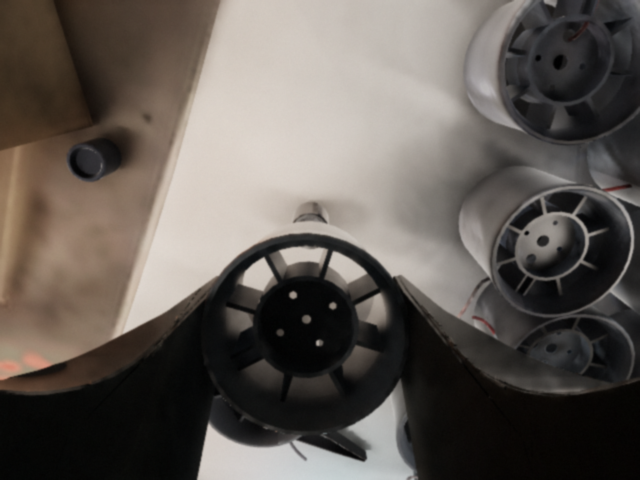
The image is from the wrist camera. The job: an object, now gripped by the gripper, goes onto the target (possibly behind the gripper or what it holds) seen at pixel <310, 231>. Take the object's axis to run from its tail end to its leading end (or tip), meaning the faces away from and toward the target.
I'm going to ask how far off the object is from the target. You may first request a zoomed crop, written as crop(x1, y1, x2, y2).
crop(200, 160, 490, 450)
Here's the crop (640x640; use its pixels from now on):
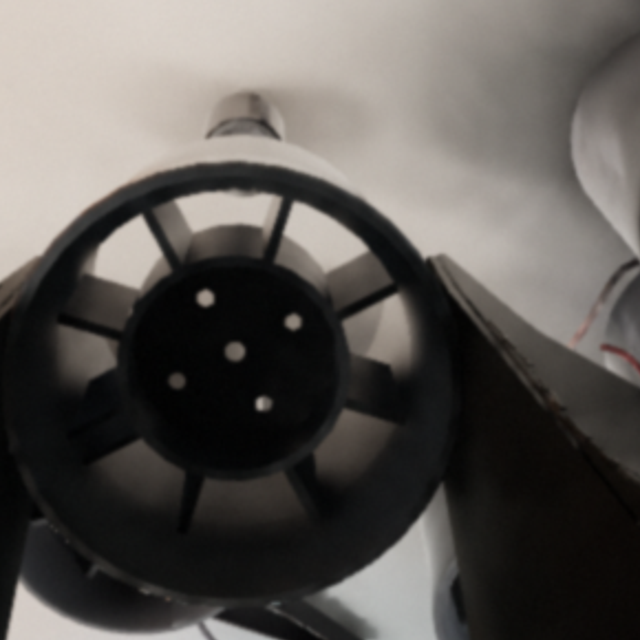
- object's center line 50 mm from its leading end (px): (231, 394)

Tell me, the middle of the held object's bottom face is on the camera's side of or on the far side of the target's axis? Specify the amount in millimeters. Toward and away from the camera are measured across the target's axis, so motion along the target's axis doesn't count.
far side, 8.0 mm

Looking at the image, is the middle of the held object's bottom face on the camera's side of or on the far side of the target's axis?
far side
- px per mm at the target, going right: 4.8
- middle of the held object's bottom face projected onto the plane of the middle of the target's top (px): (242, 194)

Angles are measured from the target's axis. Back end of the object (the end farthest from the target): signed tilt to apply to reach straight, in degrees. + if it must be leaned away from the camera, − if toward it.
12°

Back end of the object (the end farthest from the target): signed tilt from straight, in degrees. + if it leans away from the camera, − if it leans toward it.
-12°
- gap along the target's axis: 42.9 mm
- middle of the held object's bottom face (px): (239, 287)
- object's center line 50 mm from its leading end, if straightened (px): (233, 471)
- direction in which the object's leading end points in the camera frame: [-0.01, -0.15, 0.99]
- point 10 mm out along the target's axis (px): (242, 175)
